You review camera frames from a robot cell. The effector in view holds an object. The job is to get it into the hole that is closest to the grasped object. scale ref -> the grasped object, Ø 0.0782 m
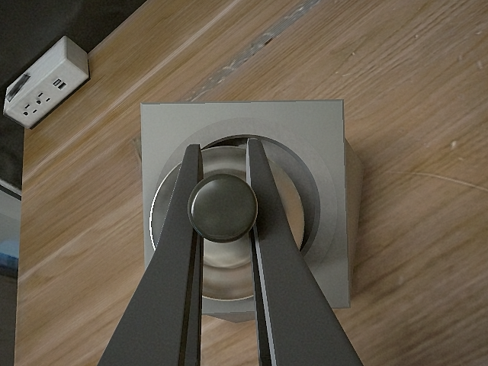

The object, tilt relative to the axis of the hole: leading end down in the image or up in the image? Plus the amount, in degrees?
6 degrees down
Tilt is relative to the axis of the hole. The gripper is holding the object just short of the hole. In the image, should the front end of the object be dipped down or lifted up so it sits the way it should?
up
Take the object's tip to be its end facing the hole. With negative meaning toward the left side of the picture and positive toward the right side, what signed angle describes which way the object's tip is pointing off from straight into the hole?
+2°
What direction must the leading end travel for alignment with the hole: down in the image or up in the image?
up
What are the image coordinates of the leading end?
[227, 221]
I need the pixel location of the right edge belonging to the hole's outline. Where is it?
[320, 209]
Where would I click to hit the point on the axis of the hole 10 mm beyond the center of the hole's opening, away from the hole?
[247, 210]
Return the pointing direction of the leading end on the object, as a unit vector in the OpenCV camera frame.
[-0.03, 0.12, 0.99]
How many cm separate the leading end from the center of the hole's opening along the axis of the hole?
Unclear from nearly end-on: roughly 0 to 1.6 cm. A look from the side would settle it.
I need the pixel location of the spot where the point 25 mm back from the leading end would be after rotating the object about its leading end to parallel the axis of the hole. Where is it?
[228, 226]
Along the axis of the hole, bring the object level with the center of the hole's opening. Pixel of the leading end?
[227, 220]
